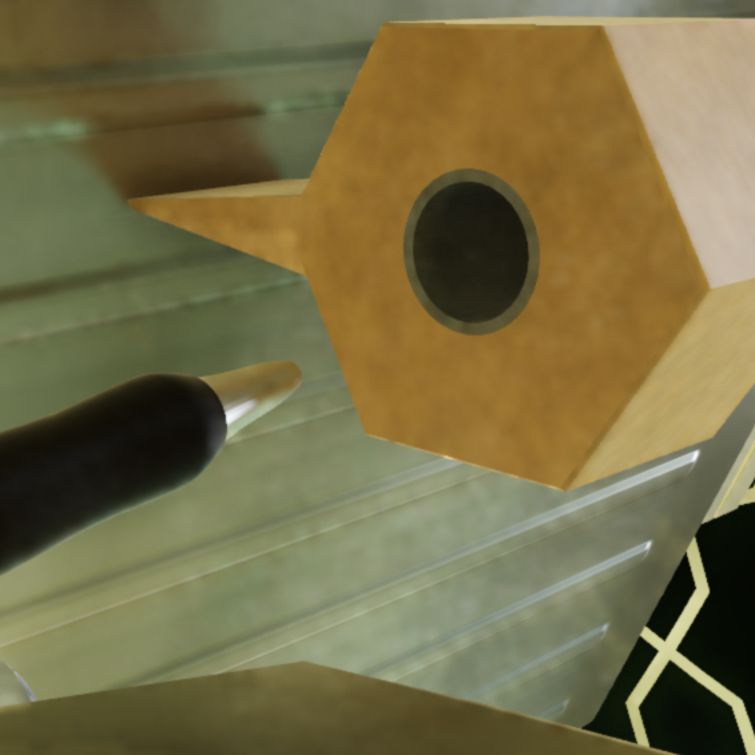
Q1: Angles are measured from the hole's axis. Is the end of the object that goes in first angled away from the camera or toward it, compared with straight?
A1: away

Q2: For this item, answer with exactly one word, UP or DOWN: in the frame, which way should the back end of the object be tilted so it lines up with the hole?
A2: UP

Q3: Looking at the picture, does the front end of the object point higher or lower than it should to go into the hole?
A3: higher

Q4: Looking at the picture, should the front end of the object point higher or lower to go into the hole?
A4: lower

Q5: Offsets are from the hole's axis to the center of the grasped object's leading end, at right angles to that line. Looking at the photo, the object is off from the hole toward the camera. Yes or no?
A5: No

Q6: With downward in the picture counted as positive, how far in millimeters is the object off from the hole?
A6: +8 mm

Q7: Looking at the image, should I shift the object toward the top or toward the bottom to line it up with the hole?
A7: Shift it toward the top of the image.
